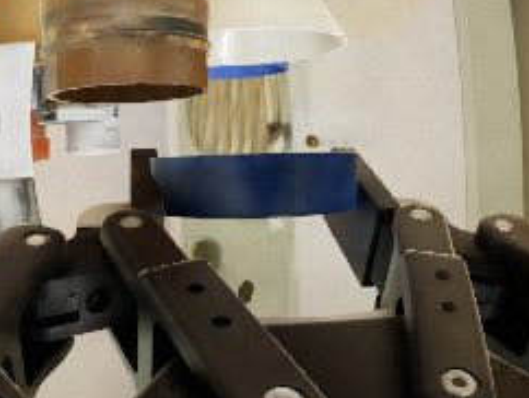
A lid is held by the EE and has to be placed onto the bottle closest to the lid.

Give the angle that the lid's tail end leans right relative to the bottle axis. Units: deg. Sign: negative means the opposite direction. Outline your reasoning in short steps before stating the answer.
Leading end at x=253, y=154
10 mm back along its center line: x=254, y=195
If it were straight, that would be at x=255, y=195
The difference has a component of 0.3 px left
At about 4.03 px/mm, that's 0.3 / 4.03 = 0.1 mm
Its tail end leans asin(0.1 / 10) = 1° that way, so its leading end points right
Answer: -1
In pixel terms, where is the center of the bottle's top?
x=127, y=95
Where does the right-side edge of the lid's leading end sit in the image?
x=353, y=152
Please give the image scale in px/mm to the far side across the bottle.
0.5
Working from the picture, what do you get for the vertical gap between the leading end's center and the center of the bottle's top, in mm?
17.6
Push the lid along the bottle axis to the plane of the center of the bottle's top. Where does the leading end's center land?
x=250, y=83
